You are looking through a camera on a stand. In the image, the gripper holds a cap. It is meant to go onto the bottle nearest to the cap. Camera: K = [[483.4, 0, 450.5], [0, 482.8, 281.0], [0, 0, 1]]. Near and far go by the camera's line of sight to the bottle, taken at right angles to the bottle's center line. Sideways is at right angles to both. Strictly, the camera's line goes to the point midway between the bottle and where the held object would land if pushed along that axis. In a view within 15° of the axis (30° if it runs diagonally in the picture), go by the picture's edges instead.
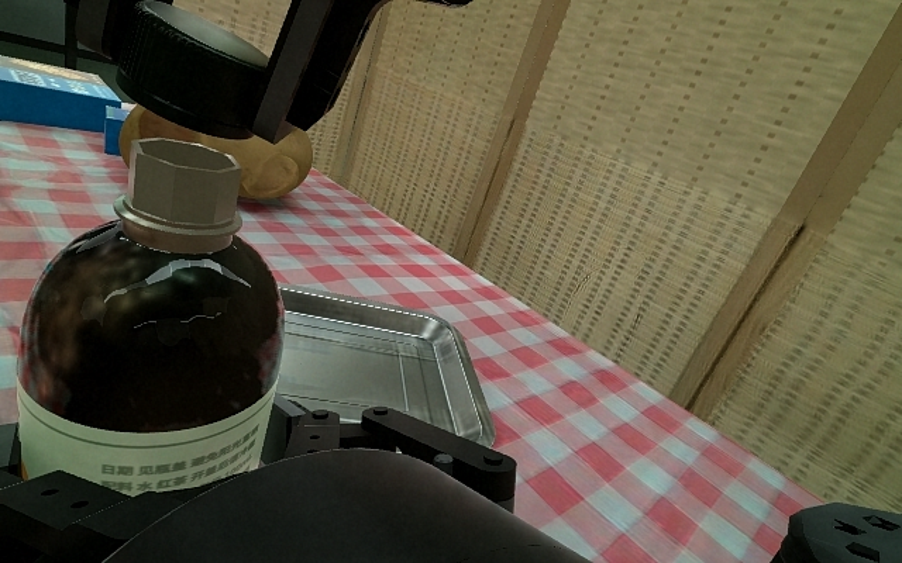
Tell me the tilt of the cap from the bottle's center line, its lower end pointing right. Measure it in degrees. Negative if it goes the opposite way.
-9.4

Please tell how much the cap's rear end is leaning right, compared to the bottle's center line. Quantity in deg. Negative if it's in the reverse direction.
9.4

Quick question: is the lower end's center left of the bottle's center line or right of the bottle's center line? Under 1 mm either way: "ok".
ok

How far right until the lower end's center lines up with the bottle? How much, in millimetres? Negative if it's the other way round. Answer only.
1

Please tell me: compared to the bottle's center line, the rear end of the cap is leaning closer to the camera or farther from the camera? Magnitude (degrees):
7.6° closer

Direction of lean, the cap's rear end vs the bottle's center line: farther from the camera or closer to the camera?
Closer
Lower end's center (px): (190, 106)
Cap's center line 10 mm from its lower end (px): (203, 66)
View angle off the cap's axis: 71.8°
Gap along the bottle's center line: 12 mm
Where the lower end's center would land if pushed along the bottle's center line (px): (185, 154)
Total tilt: 12.1°
